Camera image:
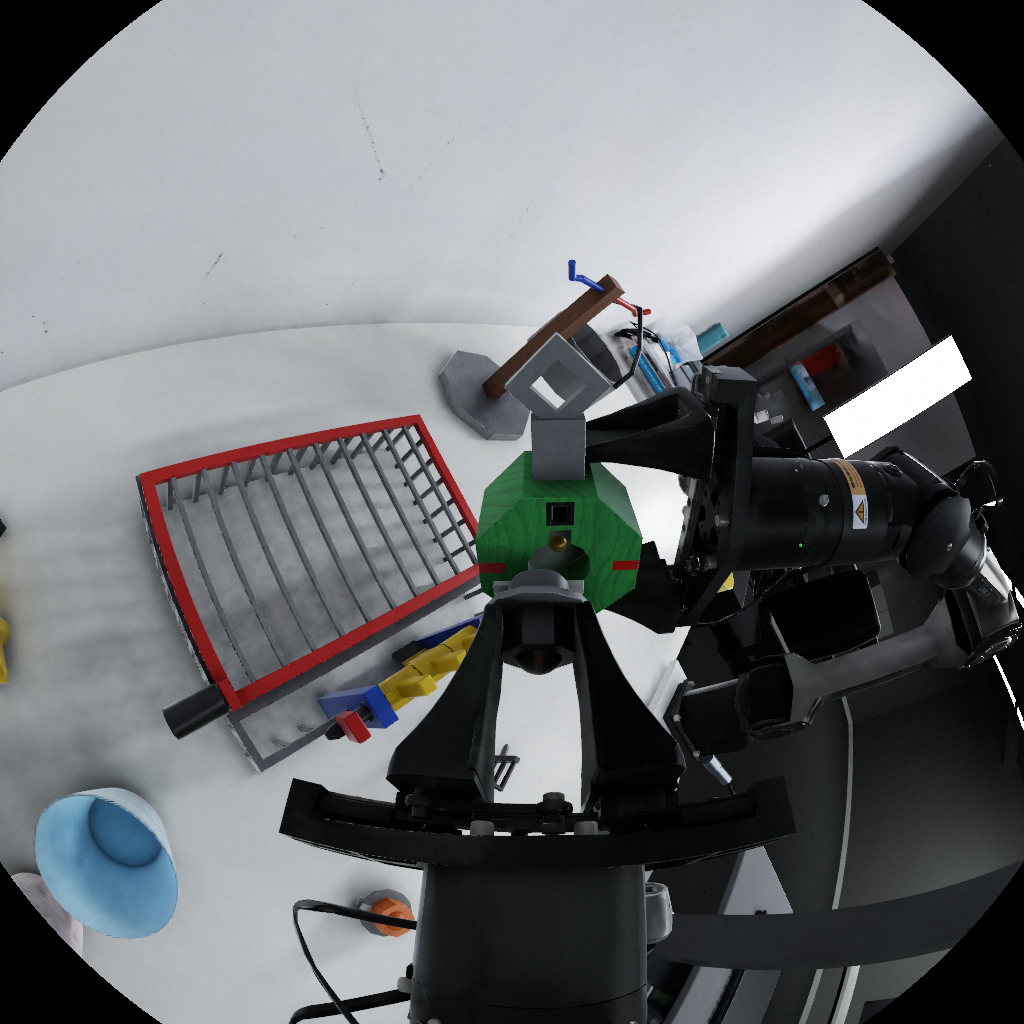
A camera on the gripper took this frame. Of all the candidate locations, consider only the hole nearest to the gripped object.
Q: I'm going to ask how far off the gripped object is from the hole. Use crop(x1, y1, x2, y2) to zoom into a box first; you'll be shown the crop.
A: crop(400, 500, 630, 730)
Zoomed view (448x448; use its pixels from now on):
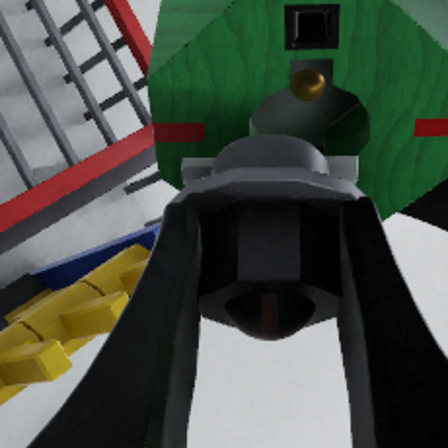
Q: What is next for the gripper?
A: Tilt the gripped object's rear end 15 deg toward the viewer, pivoting on its leading end. Move the gripped object 8.6 mm to the right and 2.0 mm toward the viewer. Then slide it straight in.
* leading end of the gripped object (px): (269, 161)
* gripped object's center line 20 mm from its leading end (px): (269, 250)
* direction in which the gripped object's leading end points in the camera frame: [0.03, -0.76, 0.65]
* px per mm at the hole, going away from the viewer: 3.6
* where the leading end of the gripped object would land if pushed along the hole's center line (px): (269, 138)
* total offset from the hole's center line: 8.8 mm
